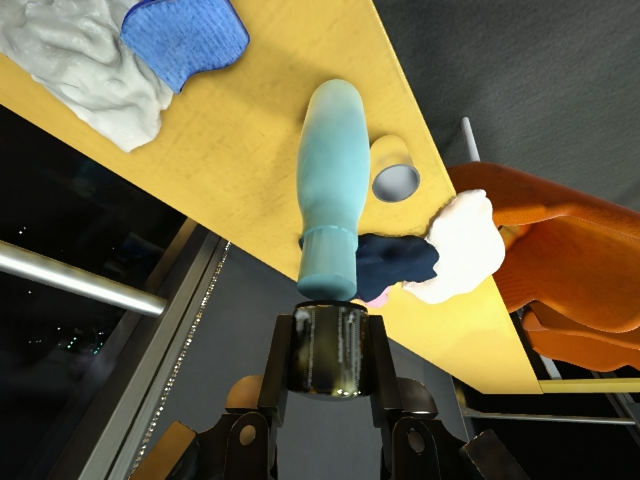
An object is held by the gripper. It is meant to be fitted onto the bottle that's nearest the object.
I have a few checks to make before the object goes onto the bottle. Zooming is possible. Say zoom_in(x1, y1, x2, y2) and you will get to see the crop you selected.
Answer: zoom_in(210, 200, 420, 410)
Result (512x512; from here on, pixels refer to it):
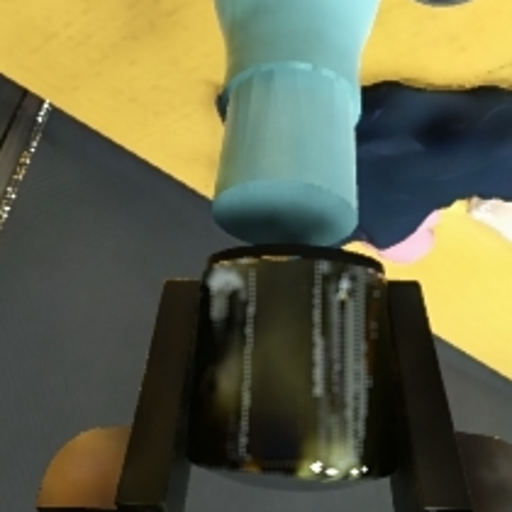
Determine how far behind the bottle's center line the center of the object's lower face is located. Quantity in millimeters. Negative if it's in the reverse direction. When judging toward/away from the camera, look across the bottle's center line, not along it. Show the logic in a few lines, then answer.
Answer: Leading end at (294, 266), bottle at (283, 219)
Gap along the axis ≈ 10.6 mm
Pushed straight on, it lands at (296, 219)
Its miss has a component of 0.6 px toward the viewer
Scale that way ≈ 2.14 px/mm
Offset = 0.6 / 2.14 = 0.3 mm
Final answer: -0.3
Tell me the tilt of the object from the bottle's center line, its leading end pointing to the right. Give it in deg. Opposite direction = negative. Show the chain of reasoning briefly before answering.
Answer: Leading end at (294, 266)
30 mm back along its center line: (289, 441)
If it were straight, that would be at (288, 439)
The difference has a component of 0.8 px to the right
At about 5.84 px/mm, that's 0.8 / 5.84 = 0.1 mm
Its back end leans asin(0.1 / 30) = 0° that way
Final answer: 0
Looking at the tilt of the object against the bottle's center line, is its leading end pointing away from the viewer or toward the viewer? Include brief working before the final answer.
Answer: If it were straight, the object would be seen about 68° from end-on
It's seen about 76° from end-on
Its back end leans 76 - 68 = 8° away from the viewer, so its leading end points toward the viewer
Final answer: toward
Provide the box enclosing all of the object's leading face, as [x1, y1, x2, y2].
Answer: [206, 241, 384, 286]
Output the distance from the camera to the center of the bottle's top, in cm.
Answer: 11.8 cm
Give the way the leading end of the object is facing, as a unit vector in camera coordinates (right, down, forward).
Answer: [0.06, -0.85, 0.52]
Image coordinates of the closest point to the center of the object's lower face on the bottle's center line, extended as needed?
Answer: (280, 266)
